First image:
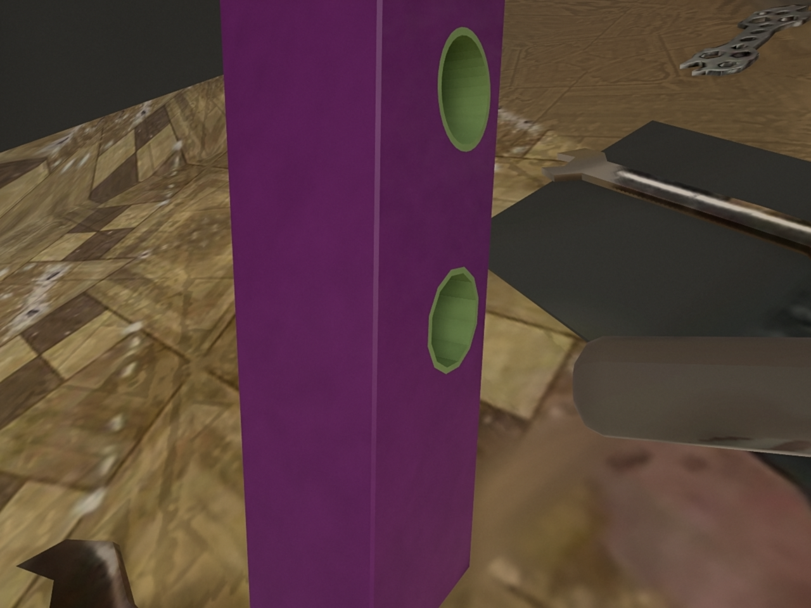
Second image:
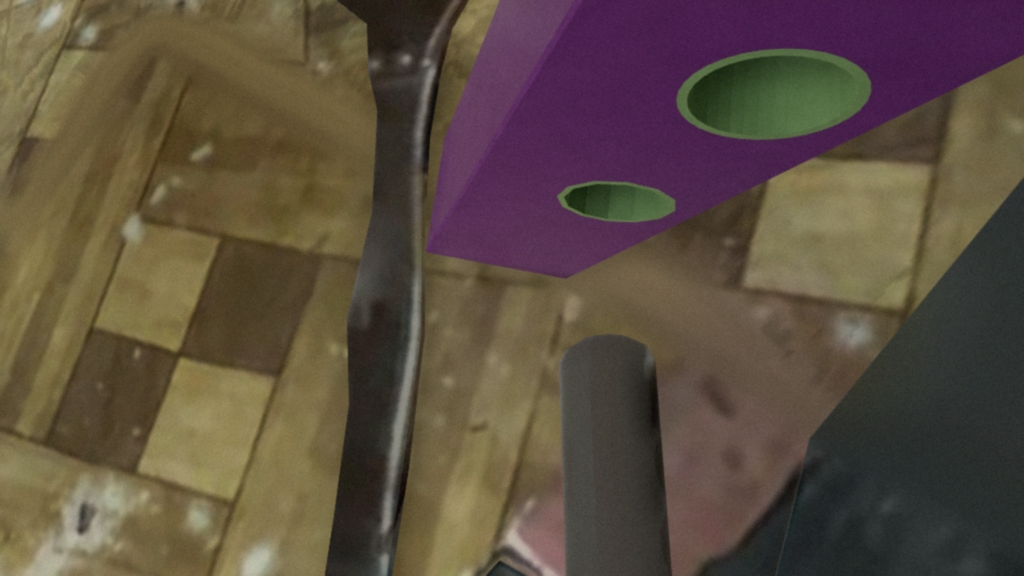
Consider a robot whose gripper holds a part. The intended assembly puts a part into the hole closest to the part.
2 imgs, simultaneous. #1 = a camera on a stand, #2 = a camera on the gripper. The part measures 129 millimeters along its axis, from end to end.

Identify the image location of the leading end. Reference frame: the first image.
(572, 383)
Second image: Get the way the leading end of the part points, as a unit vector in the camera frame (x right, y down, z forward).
[0.00, -0.96, 0.29]
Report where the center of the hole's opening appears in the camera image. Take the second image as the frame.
(616, 203)
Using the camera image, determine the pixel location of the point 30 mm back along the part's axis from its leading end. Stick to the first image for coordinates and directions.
(749, 394)
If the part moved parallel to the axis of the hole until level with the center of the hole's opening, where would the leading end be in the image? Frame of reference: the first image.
(463, 359)
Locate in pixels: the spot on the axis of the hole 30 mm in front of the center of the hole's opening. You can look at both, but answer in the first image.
(597, 346)
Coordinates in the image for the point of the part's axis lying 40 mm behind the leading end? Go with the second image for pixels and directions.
(616, 542)
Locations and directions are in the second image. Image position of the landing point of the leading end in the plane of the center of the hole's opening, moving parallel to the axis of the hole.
(618, 221)
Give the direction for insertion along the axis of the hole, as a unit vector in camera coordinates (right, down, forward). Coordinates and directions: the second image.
[0.13, -0.97, 0.19]
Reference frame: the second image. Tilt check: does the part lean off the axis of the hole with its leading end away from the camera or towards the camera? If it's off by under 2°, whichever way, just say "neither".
away
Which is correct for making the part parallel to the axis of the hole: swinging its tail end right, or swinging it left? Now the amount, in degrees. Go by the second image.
left, 8°
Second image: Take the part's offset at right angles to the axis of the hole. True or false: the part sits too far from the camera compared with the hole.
True
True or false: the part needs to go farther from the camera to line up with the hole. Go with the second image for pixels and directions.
False
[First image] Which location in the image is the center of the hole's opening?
(455, 320)
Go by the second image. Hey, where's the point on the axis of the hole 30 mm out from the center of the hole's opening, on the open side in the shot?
(600, 353)
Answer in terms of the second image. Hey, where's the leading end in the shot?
(606, 335)
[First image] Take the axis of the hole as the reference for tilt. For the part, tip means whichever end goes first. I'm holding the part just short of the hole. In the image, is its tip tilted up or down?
Down
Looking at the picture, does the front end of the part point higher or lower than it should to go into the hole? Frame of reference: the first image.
lower
